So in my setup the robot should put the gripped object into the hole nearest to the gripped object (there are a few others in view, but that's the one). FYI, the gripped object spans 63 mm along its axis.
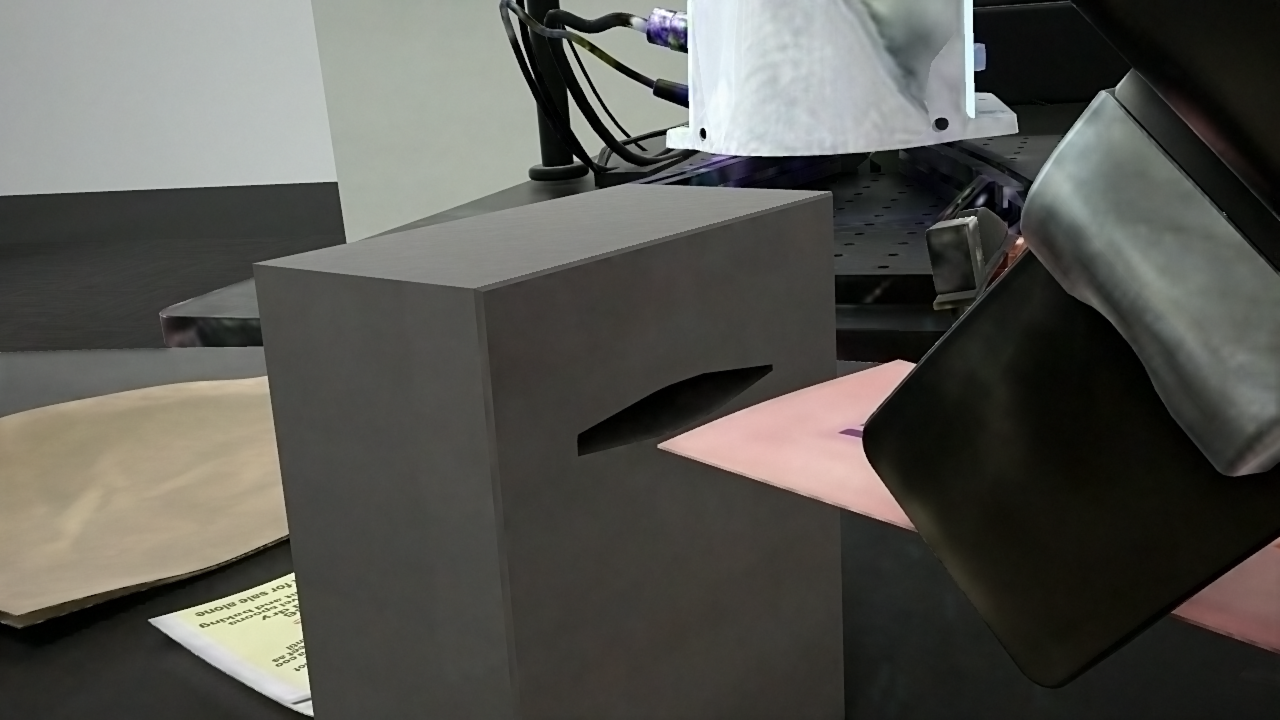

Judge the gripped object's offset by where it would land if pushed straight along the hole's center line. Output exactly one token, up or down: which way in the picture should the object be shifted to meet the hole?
down
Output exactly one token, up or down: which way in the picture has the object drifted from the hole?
up
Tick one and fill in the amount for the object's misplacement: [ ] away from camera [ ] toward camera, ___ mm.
Toward camera, 15 mm
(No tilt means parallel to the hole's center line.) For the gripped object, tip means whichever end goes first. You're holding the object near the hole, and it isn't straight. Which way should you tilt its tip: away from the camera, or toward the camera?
toward
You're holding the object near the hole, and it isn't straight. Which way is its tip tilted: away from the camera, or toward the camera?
away
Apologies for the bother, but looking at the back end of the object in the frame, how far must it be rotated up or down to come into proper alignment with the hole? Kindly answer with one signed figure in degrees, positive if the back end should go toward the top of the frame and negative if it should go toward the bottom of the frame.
+6°
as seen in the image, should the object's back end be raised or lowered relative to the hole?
it should be raised.
